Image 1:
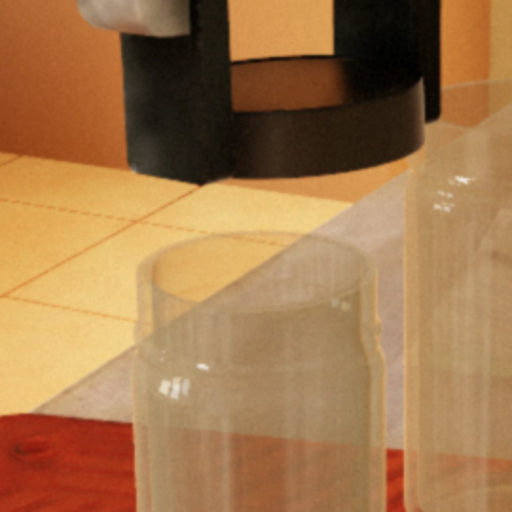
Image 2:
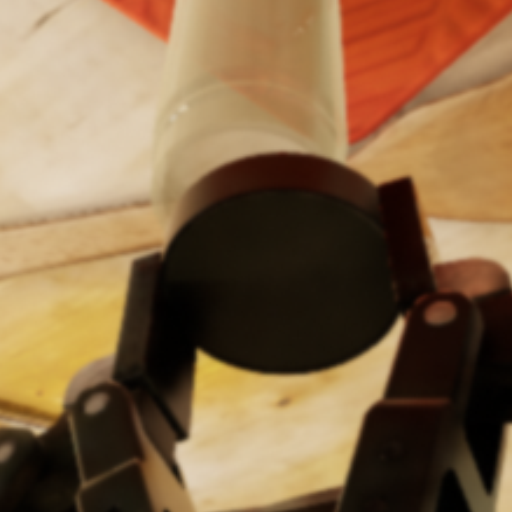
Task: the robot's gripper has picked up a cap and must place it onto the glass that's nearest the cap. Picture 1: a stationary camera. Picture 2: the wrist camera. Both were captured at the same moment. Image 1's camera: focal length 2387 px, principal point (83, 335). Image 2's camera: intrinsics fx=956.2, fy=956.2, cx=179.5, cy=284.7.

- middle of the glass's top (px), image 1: (255, 269)
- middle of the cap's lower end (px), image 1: (287, 146)
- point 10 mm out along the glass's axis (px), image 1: (254, 218)
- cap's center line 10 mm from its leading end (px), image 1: (284, 93)
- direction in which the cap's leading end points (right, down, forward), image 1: [0.08, 0.95, 0.29]
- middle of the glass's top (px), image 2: (246, 199)
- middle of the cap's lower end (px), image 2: (282, 252)
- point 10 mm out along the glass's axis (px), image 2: (244, 228)
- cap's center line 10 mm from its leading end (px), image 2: (281, 283)
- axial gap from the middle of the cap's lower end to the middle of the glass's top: 21.4 mm
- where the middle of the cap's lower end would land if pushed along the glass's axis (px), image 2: (283, 187)
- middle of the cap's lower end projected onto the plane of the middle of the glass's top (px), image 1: (289, 255)
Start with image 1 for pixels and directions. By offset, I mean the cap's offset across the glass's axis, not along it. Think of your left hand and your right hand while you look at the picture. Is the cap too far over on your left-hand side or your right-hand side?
It's too far over on the right-hand side.
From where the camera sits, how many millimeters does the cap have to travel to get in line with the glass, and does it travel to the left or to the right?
6.3 mm, to the left
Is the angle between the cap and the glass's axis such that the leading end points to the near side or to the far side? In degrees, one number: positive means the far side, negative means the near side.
-4
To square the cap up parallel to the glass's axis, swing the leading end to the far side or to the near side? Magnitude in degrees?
4 degrees to the far side
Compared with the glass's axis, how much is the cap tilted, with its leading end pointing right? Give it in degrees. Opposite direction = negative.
2
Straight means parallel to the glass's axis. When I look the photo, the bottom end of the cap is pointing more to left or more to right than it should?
right
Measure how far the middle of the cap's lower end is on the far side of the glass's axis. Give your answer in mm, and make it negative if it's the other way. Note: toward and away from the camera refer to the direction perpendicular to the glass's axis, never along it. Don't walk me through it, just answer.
6.8
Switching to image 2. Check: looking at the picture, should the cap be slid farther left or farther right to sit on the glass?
Farther left
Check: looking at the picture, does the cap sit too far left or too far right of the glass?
Too far right
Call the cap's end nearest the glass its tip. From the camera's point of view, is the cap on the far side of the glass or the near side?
The near side
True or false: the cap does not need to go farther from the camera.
False
